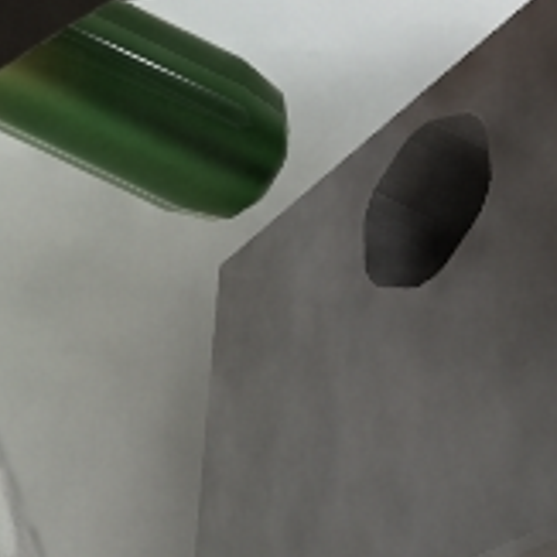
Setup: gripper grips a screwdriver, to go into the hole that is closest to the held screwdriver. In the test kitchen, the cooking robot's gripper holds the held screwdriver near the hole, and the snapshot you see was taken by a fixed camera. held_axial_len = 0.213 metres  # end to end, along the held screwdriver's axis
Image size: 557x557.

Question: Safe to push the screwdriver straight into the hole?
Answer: Not yet. Shift the screwdriver 4.2 mm up in the image and 4.3 mm farther from the camera. Then push it straight in.
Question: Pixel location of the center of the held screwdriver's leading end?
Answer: (268, 166)
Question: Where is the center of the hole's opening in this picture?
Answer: (422, 200)
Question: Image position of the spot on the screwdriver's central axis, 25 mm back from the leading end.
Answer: (57, 64)
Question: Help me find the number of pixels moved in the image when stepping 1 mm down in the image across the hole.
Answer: 9.0
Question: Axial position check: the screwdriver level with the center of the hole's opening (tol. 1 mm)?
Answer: No
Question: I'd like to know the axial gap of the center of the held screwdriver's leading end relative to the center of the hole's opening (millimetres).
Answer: 19.0 mm
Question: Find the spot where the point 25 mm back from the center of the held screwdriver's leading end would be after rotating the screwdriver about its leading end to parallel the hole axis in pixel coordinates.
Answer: (60, 62)
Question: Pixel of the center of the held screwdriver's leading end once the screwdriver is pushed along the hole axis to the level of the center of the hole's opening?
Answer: (425, 244)
